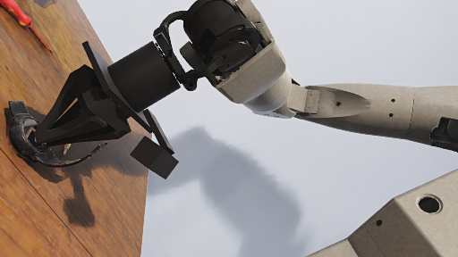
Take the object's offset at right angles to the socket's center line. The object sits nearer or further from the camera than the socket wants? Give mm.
Nearer, 5.9 mm.

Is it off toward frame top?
No

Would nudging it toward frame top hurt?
No
